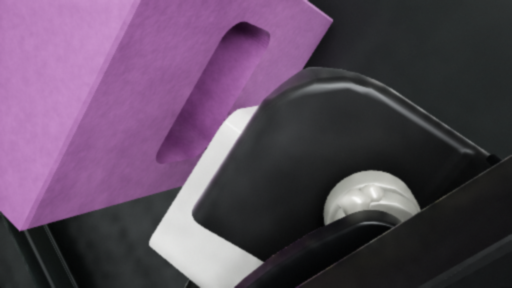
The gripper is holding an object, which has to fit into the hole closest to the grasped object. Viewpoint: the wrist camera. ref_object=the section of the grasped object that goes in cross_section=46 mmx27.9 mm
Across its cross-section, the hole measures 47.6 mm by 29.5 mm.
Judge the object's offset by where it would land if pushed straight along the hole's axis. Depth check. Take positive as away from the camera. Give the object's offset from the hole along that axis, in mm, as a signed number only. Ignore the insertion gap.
-4
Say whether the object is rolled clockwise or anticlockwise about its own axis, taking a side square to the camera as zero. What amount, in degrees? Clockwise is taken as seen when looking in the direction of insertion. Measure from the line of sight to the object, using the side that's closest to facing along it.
24 deg anticlockwise
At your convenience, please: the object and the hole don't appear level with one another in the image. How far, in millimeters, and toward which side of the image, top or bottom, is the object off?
Toward the bottom, 19 mm
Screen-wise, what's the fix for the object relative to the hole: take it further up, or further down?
Take it further up on the screen.
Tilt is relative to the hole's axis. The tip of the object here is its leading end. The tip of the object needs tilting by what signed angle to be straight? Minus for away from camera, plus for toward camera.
-6°
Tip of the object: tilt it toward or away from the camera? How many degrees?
Away, 6°
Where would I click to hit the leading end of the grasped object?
(206, 174)
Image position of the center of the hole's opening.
(215, 97)
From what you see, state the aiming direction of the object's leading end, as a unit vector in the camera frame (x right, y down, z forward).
[-0.79, -0.59, 0.19]
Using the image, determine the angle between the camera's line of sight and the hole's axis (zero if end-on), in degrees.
66
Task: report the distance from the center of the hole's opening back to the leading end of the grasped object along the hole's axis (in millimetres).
14
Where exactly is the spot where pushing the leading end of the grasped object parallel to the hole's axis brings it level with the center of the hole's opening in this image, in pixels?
(169, 143)
